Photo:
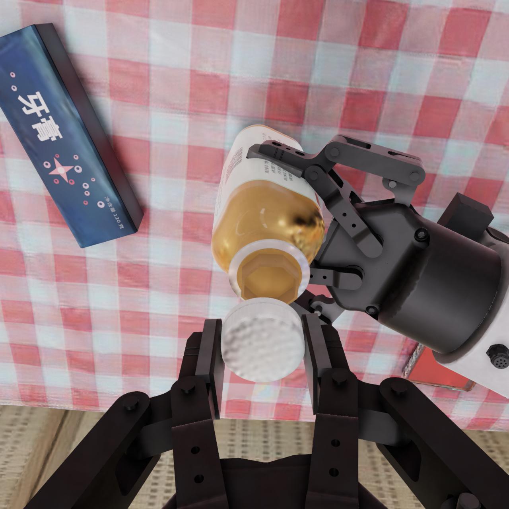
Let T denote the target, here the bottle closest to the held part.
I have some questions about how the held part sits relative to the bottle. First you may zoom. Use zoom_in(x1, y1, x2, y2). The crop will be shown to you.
zoom_in(180, 210, 350, 380)
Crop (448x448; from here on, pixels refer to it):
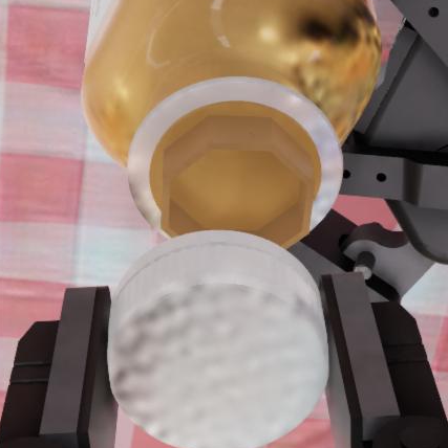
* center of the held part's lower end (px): (216, 320)
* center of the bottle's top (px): (236, 206)
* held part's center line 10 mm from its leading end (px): (218, 357)
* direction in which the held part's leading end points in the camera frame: [-0.01, -0.44, 0.90]
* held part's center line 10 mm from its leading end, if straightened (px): (217, 362)
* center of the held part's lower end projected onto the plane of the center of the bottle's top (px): (214, 215)
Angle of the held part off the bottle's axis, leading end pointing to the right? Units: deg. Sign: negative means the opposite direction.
-1
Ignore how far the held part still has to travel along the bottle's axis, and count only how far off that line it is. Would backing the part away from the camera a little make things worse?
Yes
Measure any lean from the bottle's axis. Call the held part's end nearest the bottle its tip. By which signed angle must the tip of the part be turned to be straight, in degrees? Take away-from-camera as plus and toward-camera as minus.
-6°
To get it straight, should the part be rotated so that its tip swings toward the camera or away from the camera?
Toward the camera
